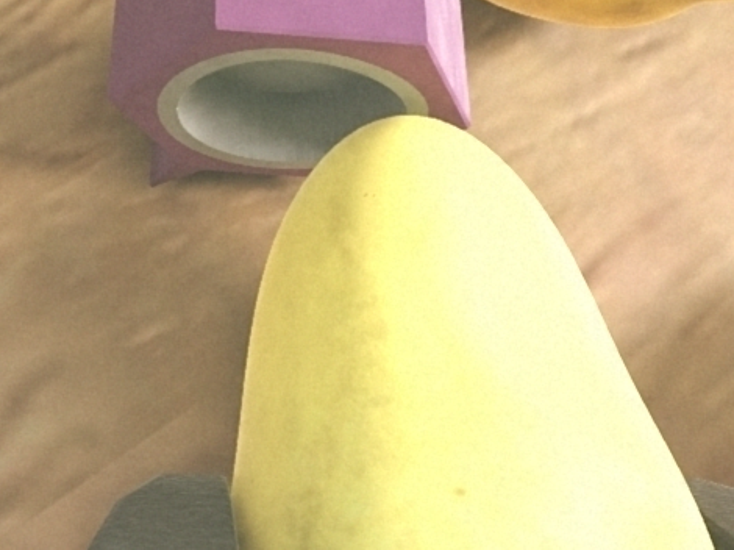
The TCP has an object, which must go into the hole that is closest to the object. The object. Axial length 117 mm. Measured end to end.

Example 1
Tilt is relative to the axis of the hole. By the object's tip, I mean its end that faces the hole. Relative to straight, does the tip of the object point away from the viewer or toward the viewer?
toward
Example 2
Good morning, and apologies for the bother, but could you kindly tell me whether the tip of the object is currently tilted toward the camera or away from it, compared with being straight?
Toward
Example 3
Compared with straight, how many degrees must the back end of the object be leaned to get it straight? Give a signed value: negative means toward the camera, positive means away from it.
-3°
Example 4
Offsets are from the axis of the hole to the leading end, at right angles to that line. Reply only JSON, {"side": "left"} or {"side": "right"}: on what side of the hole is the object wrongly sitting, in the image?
{"side": "right"}
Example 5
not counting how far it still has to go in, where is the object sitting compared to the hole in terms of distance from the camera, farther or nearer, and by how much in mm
nearer, 1.8 mm
